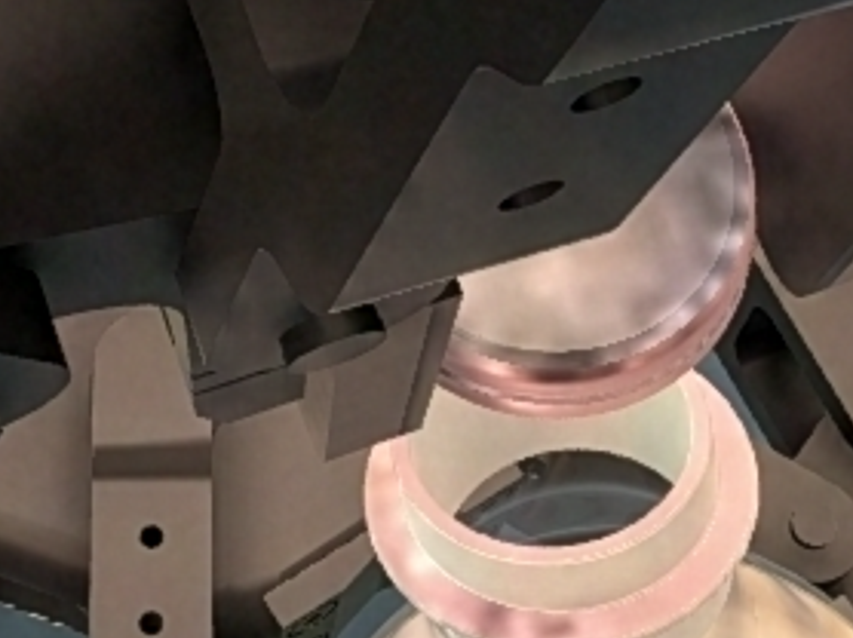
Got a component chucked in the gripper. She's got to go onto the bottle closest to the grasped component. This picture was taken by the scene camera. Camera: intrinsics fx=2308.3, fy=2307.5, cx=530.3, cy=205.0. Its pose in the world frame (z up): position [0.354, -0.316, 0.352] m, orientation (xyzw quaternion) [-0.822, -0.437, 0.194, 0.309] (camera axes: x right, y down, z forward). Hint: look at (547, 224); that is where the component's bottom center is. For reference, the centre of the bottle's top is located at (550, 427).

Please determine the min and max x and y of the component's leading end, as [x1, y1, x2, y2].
[342, 41, 750, 419]
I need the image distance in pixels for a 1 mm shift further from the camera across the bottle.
10.4
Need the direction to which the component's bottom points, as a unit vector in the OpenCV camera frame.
[-0.09, 0.38, 0.92]
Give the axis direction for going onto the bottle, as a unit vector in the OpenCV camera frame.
[0.05, 0.68, 0.73]
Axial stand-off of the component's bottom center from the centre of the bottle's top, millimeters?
24 mm
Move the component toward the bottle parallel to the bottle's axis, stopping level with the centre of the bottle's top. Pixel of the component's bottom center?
(561, 431)
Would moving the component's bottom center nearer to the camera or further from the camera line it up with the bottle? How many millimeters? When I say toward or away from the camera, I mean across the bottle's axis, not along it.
0 mm
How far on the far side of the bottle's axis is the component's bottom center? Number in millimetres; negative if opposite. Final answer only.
0
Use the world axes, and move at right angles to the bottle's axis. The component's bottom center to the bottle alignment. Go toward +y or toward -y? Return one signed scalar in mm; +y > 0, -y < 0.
-1
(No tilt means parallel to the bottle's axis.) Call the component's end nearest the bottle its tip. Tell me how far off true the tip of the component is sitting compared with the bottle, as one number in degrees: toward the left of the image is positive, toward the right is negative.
7°
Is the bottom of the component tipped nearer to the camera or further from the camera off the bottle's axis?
Further
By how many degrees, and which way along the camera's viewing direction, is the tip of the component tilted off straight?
21° away from the camera
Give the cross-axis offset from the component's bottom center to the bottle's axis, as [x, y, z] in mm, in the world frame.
[-0.7, -0.5, 0.0]
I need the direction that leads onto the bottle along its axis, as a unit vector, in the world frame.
[0.00, 0.00, -1.00]
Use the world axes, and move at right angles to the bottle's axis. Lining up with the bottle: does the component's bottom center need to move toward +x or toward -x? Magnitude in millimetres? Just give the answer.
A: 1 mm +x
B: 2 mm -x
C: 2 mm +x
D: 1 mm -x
D
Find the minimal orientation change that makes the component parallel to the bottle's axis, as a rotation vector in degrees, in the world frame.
[-4, -21, 0]
